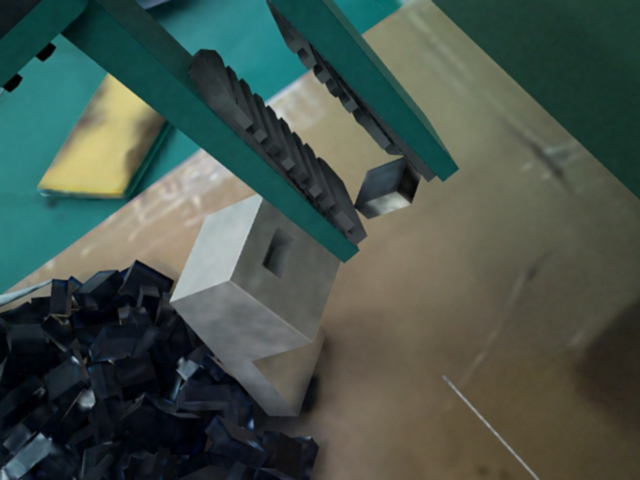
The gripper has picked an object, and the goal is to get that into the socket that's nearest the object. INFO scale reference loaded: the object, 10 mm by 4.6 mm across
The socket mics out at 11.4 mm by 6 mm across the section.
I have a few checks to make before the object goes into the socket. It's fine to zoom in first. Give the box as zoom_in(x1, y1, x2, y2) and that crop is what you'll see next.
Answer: zoom_in(200, 70, 510, 380)
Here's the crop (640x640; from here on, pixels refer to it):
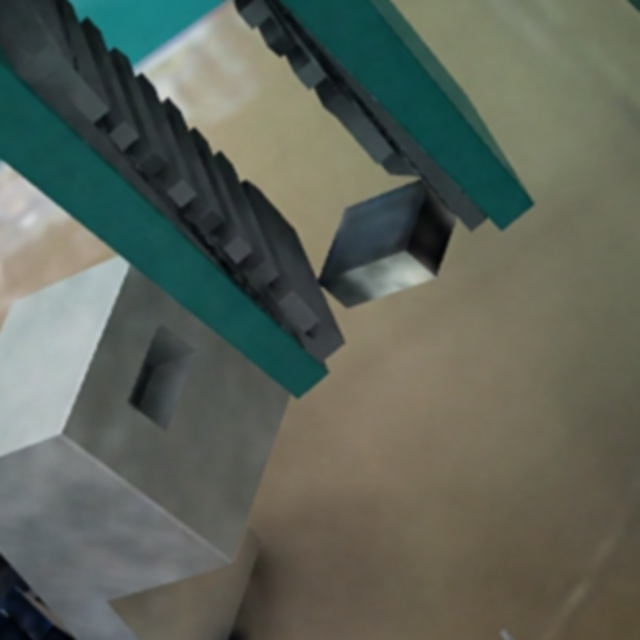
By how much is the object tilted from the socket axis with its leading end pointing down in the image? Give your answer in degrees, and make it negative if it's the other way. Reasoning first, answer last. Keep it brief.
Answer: Leading end at (346, 258)
10 mm back along its center line: (413, 233)
If it were straight, that would be at (413, 231)
The difference has a component of 1.9 px down in the image
At about 9.93 px/mm, that's 1.9 / 9.93 = 0.2 mm
Its tail end leans asin(0.2 / 10) = 1° that way, so its leading end points up in the image
=> -1
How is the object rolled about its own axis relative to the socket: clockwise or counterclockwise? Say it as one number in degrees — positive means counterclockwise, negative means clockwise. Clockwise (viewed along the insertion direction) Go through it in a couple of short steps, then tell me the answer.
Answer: Across its leading end, its midline runs from (331, 245) to (361, 271)
Matched to the socket, that would run from (331, 245) to (361, 270)
So it's rolled about 1° clockwise
=> -1
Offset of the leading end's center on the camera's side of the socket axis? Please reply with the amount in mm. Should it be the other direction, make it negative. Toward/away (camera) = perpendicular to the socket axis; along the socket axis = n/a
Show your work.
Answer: Leading end at (346, 258), socket at (162, 376)
Gap along the axis ≈ 35.0 mm
Pushed straight in, it lands at (136, 342)
Its miss has a component of 12.3 px towards the camera
Scale that way ≈ 6.58 px/mm
Offset = 12.3 / 6.58 = 1.9 mm
=> 1.9
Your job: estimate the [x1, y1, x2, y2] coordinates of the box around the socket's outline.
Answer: [127, 321, 196, 431]
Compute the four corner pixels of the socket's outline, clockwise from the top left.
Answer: (159, 321), (196, 351), (166, 431), (127, 402)
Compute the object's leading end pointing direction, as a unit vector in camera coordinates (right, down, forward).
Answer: [-0.66, 0.23, 0.72]
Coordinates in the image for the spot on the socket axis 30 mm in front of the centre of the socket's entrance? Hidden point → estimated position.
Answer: (341, 308)
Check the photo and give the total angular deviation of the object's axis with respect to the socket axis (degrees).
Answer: 1 degree
